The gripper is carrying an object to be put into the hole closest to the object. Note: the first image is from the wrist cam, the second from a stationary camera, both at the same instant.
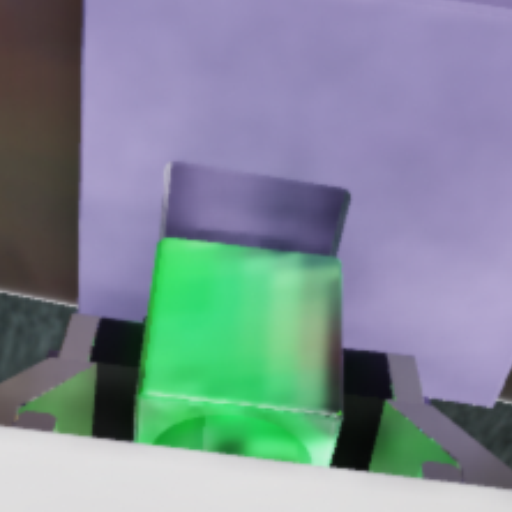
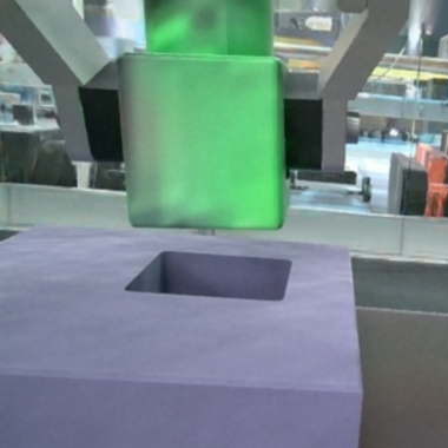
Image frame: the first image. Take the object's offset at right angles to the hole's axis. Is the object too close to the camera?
No.

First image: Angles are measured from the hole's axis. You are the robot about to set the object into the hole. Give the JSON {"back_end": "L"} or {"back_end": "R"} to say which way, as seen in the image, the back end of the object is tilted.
{"back_end": "R"}

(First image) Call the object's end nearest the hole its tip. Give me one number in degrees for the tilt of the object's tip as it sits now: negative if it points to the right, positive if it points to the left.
+3.3°
